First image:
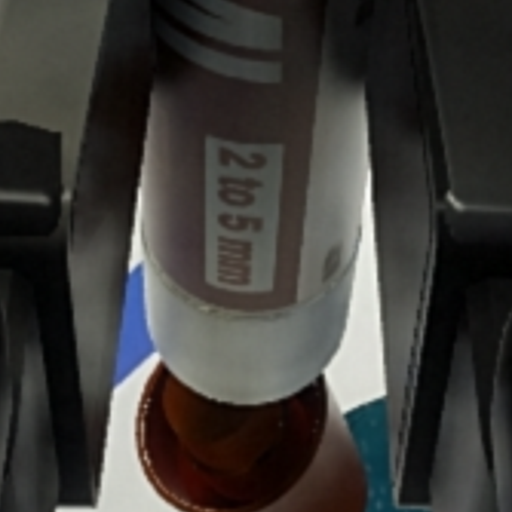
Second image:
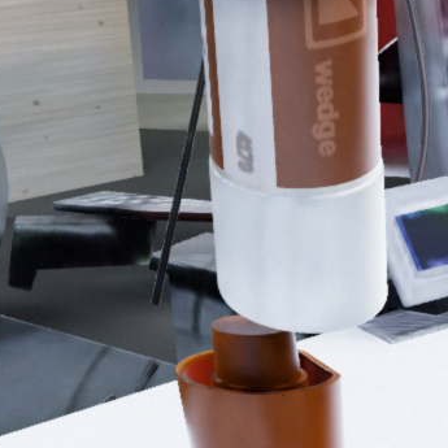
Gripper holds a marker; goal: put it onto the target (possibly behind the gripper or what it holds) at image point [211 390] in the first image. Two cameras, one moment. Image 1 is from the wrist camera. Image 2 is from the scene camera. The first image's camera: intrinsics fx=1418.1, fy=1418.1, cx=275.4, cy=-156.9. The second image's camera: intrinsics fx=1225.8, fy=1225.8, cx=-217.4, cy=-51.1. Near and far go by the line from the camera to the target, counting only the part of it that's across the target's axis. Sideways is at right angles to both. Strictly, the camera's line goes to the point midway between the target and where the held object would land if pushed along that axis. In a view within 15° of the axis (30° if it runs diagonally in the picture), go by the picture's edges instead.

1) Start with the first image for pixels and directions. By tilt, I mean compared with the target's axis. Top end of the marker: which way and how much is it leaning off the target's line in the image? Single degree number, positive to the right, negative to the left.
19.3°
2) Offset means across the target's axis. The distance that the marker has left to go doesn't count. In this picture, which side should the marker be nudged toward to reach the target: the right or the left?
It should be nudged toward the left.
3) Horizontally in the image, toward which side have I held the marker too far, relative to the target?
The right.
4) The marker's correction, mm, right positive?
-5.0 mm
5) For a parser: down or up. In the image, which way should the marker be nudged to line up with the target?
down
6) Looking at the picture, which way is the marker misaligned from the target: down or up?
Up
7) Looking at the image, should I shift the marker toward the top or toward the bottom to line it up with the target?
Shift it toward the bottom of the image.
